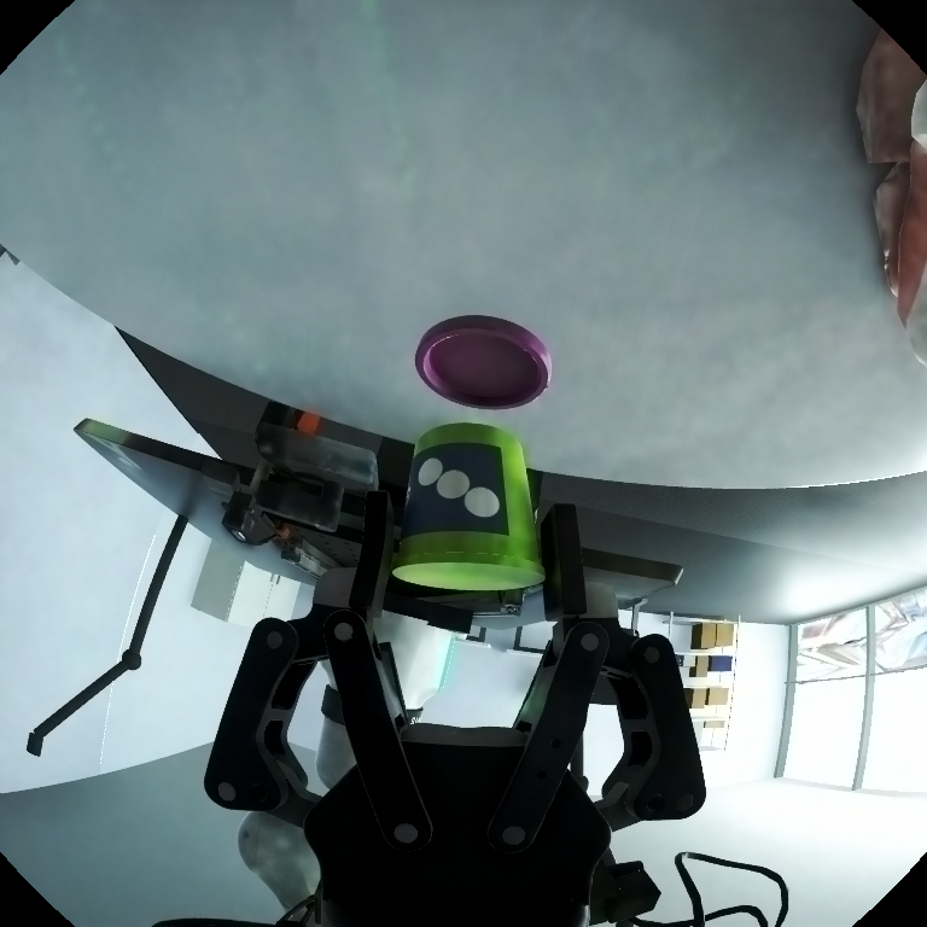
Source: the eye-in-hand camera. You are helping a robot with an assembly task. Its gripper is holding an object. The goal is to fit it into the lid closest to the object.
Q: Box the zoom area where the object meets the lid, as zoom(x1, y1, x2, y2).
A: zoom(280, 280, 660, 660)
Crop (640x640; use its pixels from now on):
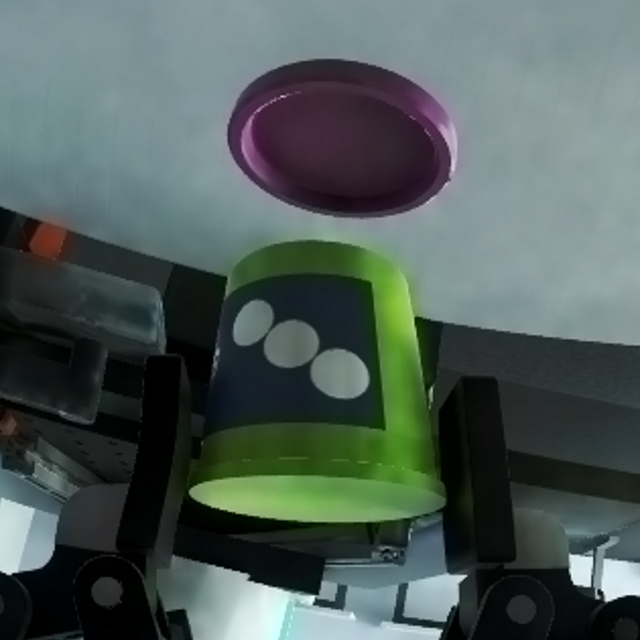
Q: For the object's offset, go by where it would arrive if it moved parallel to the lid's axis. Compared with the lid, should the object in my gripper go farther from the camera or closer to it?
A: It should go closer to the camera.
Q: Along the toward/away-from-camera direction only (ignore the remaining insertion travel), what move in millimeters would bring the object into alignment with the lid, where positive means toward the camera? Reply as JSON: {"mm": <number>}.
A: {"mm": 9.5}
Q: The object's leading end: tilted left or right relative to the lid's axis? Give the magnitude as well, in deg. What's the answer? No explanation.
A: left, 8°
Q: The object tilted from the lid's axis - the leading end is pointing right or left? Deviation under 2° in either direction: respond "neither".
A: left
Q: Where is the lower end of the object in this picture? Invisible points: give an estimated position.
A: [317, 283]
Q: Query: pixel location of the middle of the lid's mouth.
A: [339, 158]
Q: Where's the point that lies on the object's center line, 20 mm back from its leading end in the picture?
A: [313, 372]
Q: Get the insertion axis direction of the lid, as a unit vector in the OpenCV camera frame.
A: [0.19, -0.88, 0.44]
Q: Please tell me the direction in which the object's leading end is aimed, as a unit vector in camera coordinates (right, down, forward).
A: [0.04, -0.89, 0.45]
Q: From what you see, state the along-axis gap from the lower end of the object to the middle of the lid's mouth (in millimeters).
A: 26.4 mm
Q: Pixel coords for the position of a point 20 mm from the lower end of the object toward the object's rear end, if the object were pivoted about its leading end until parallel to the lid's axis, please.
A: [298, 370]
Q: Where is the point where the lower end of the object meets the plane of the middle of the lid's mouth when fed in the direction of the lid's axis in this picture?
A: [338, 184]
